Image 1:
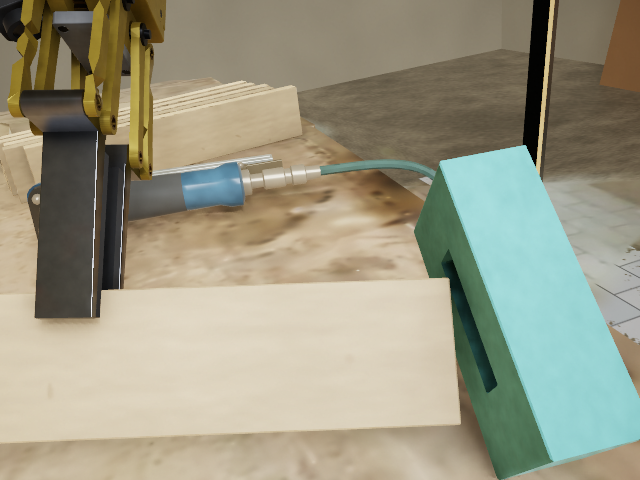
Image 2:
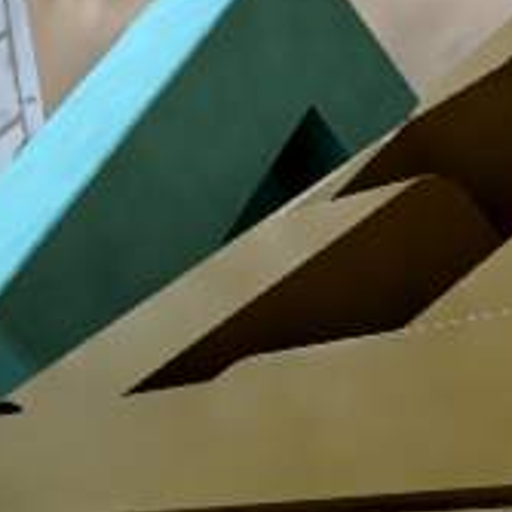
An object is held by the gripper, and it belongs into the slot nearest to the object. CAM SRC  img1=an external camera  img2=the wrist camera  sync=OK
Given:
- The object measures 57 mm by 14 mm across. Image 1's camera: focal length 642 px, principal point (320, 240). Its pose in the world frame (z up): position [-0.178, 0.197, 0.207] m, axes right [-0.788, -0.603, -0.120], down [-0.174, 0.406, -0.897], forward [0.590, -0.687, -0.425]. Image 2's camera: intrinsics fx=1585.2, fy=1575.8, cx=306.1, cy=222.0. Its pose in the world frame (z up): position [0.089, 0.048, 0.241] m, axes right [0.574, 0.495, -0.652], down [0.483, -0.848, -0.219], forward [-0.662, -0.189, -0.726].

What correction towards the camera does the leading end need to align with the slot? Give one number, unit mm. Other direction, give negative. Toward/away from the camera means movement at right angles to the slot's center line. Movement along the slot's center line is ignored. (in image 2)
+10.6
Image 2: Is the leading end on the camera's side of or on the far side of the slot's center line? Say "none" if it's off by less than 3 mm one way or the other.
far side
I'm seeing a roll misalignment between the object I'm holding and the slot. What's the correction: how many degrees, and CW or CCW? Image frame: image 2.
13° CCW
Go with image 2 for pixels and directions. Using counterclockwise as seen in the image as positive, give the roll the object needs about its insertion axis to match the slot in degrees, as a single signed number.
13
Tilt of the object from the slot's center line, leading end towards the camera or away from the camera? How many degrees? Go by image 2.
away, 10°
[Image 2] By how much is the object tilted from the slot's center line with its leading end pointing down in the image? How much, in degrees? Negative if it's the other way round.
-6
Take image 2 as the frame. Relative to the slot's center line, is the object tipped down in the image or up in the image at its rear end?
down
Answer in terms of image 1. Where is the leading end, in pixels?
(451, 350)
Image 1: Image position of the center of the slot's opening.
(467, 319)
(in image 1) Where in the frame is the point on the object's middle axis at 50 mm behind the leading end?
(327, 354)
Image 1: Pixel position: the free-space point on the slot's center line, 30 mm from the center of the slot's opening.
(396, 335)
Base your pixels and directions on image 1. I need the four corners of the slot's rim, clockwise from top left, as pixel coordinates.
(448, 248), (497, 385), (487, 394), (441, 262)
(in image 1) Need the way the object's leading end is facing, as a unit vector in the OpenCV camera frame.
[1.00, -0.03, 0.02]
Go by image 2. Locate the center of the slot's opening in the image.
(278, 232)
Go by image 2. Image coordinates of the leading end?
(357, 206)
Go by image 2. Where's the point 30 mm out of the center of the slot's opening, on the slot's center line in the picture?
(429, 167)
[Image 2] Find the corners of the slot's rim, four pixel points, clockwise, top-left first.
(311, 103), (360, 170), (239, 383), (178, 308)
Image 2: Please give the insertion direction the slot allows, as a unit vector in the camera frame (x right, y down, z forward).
[-0.75, 0.33, 0.57]
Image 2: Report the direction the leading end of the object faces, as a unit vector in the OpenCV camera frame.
[-0.69, 0.18, 0.70]
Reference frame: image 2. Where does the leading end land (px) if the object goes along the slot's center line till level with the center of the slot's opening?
(316, 223)
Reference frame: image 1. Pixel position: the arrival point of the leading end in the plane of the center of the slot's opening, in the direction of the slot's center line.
(472, 345)
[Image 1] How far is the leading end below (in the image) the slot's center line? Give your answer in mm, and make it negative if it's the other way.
+10.3
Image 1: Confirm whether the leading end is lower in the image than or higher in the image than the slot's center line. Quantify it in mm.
lower, 10.3 mm
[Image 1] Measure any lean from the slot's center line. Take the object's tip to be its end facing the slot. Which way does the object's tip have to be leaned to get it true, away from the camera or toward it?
Away
